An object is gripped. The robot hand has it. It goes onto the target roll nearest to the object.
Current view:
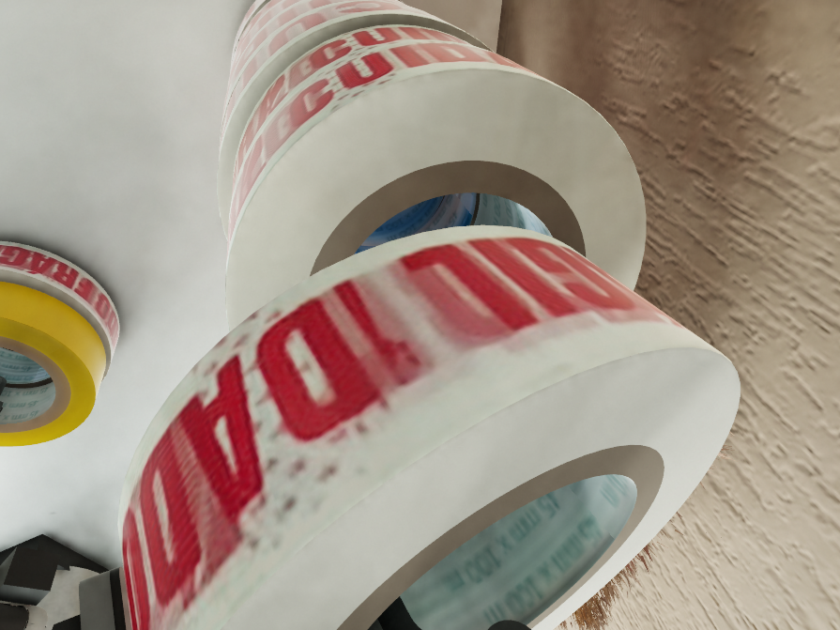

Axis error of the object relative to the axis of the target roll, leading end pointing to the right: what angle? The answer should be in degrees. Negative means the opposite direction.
-12.7
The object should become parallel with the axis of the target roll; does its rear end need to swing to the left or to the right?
Left
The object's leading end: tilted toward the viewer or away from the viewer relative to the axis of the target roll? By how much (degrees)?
6.9° toward
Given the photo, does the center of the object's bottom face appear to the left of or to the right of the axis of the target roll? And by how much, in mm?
28.9 mm left
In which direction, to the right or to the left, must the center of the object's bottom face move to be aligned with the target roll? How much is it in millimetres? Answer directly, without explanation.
28.9 mm right
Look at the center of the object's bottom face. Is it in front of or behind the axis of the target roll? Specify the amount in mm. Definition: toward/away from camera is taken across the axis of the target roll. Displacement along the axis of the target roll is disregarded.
8.7 mm behind
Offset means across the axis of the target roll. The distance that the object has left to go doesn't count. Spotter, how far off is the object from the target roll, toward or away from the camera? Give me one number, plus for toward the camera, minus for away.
-8.7 mm
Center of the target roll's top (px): (452, 308)
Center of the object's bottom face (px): (411, 458)
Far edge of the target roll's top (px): (492, 431)
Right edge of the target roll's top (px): (648, 226)
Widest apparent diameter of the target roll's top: 444 px
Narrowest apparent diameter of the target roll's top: 357 px
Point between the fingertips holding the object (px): (221, 578)
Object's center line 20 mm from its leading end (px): (448, 516)
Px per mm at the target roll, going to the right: 3.0
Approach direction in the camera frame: [-0.26, -0.63, 0.73]
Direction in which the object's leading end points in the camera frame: [-0.49, -0.60, 0.63]
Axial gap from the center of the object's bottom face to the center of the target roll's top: 44.1 mm
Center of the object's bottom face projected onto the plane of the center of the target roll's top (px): (380, 359)
